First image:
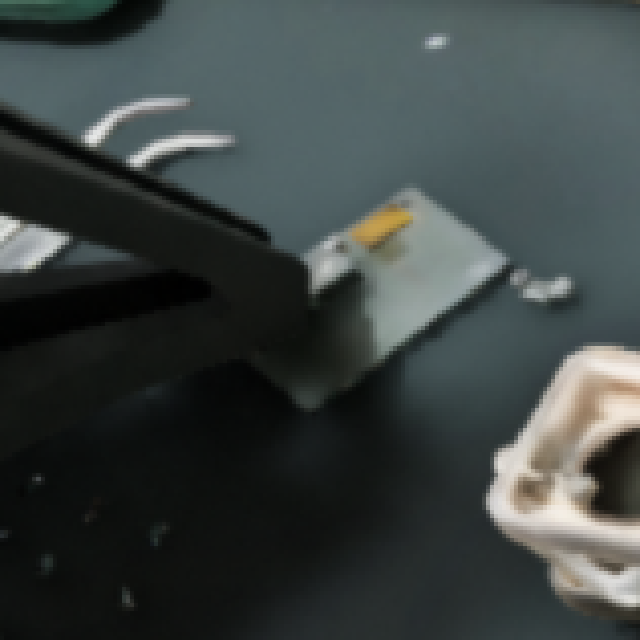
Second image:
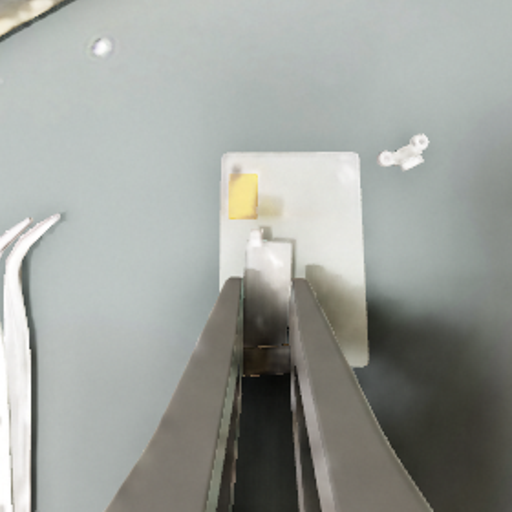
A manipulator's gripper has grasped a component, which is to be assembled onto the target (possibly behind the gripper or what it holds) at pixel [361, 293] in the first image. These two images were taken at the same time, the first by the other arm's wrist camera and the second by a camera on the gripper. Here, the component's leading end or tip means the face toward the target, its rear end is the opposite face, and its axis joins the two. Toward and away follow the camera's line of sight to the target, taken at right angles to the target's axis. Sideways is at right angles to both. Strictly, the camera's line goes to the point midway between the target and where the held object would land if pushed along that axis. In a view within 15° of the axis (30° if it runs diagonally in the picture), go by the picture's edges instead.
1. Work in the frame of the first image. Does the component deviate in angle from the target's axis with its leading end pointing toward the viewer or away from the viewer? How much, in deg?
Away, 1 deg

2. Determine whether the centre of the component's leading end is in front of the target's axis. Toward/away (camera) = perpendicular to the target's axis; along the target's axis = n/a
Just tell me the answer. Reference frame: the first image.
No

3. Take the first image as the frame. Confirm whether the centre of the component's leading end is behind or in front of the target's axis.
Behind

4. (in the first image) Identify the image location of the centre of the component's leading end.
[290, 305]

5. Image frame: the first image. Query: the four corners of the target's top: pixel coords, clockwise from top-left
[206, 327], [410, 182], [511, 260], [307, 413]

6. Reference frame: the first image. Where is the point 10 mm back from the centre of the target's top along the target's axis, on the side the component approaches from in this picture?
[322, 255]

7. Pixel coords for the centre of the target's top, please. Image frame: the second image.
[290, 253]

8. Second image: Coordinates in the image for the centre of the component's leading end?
[266, 302]

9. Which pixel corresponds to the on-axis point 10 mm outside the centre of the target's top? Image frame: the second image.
[293, 258]

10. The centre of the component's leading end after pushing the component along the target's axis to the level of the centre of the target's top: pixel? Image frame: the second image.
[266, 300]

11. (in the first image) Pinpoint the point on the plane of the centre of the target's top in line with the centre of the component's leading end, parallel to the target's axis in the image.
[298, 312]

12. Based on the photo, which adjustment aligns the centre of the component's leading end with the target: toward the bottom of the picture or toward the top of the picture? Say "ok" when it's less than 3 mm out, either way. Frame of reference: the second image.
Up

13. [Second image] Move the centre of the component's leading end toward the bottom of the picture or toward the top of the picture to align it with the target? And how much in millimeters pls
Up, 10.9 mm

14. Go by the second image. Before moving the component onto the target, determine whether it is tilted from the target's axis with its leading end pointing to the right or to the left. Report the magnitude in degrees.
Left, 1 deg
